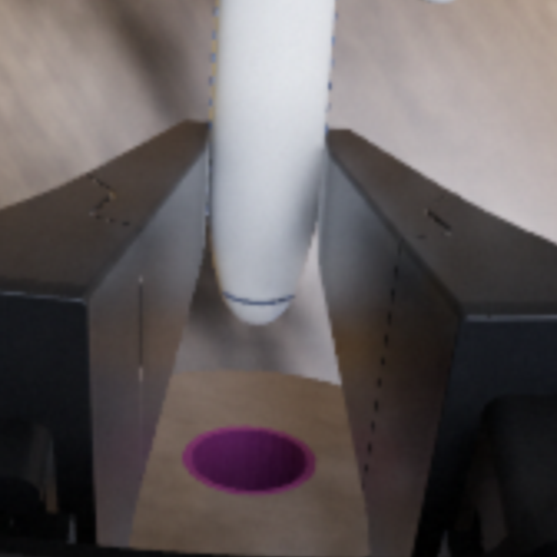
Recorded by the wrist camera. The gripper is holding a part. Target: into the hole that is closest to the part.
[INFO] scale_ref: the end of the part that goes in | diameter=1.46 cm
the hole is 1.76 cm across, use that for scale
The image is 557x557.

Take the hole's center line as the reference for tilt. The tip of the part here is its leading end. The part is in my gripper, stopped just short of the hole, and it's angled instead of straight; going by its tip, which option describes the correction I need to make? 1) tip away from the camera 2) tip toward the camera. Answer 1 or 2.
2
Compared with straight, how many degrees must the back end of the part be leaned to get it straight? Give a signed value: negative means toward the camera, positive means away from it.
+3°
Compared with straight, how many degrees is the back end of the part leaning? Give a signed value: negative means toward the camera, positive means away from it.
-3°
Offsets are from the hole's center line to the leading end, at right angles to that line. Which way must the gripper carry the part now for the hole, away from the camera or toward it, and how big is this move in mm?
Away from the camera, 2.8 mm.
